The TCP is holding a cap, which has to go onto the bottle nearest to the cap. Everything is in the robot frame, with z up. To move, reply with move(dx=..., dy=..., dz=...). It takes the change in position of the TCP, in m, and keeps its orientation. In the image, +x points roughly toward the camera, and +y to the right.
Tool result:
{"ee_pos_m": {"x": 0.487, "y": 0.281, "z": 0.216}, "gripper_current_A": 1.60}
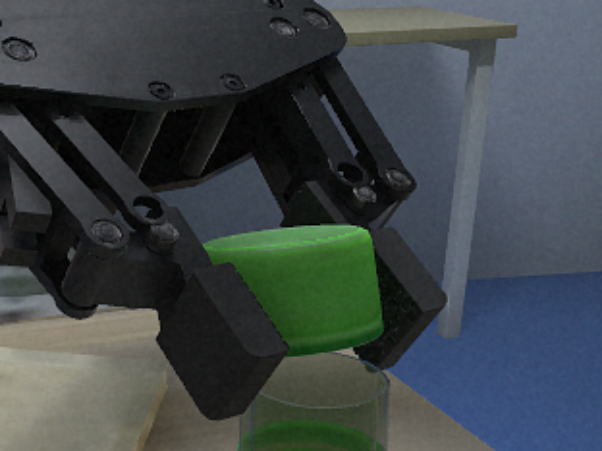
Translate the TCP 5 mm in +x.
move(dx=0.005, dy=0.000, dz=0.000)

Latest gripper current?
1.60 A

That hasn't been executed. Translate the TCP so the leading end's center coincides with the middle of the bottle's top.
move(dx=0.004, dy=0.004, dz=-0.006)
